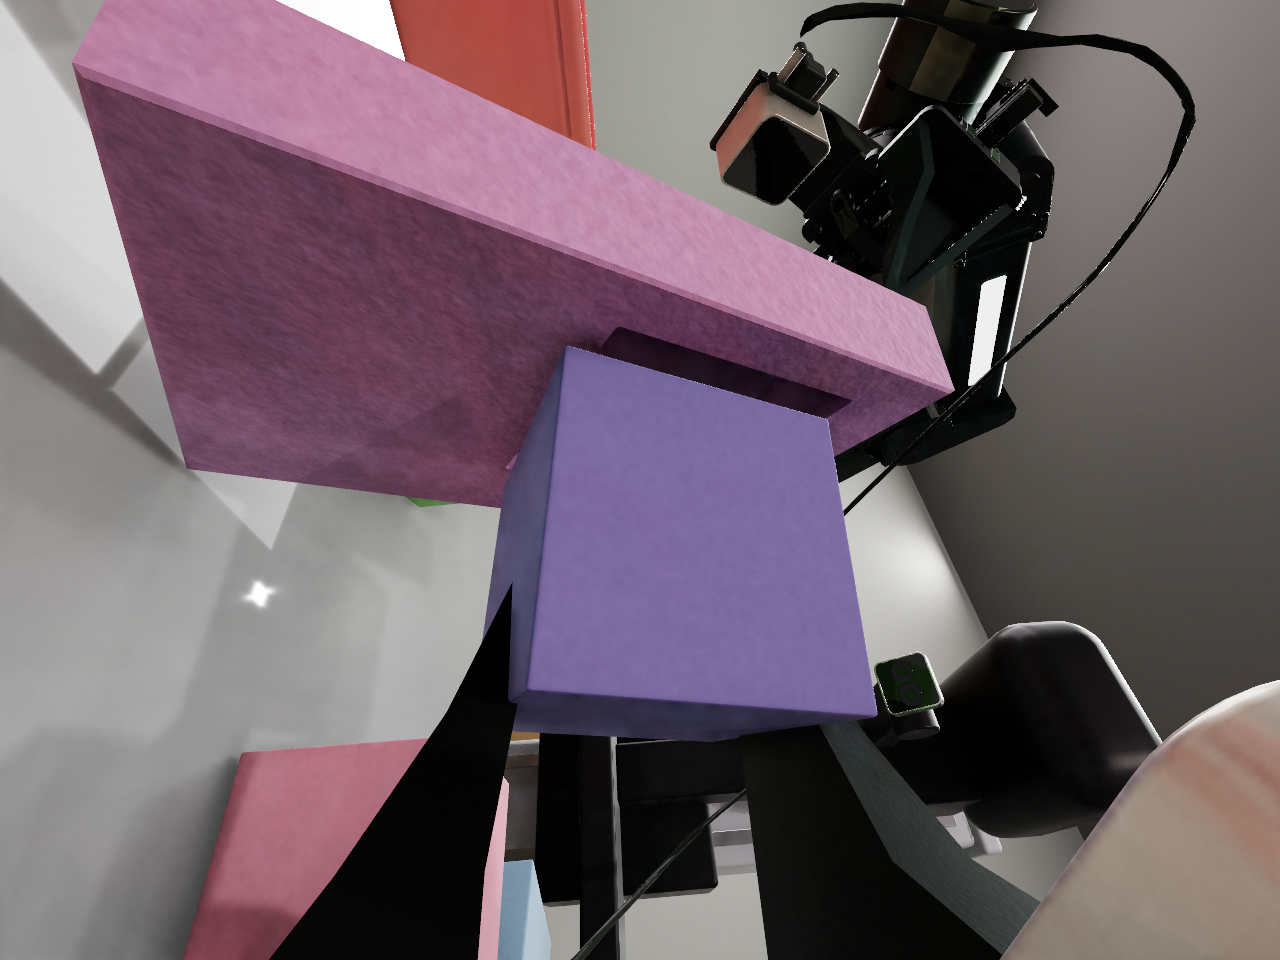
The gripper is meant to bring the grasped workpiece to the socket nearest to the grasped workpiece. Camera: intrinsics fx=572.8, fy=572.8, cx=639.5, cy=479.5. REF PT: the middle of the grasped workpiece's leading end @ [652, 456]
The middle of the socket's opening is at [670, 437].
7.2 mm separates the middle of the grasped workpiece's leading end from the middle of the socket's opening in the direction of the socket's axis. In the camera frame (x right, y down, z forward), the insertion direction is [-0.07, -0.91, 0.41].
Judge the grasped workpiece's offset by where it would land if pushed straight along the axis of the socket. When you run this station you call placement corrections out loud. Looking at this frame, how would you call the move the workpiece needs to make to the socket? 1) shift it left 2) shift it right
2
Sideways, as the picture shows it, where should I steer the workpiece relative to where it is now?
Further right
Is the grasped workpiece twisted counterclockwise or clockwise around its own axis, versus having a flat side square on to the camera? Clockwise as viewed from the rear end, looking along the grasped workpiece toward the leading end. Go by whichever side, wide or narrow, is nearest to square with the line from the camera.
Clockwise
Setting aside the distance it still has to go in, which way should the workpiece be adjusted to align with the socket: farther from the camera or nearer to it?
Farther
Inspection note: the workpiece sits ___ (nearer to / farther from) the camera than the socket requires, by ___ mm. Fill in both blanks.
Nearer to, 4.8 mm
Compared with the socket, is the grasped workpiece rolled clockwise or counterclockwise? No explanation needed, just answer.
Counterclockwise
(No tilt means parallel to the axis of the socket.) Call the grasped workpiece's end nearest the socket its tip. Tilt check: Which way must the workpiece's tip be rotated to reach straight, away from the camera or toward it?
The tip must be rotated 5° toward the camera.
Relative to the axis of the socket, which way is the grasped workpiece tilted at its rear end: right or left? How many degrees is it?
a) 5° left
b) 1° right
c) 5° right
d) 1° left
a
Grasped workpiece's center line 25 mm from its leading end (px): [651, 553]
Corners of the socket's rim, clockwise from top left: [617, 325], [858, 401], [700, 499], [505, 468]
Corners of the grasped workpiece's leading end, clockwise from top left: [565, 342], [834, 419], [704, 524], [503, 486]
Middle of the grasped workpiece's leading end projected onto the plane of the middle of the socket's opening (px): [649, 430]
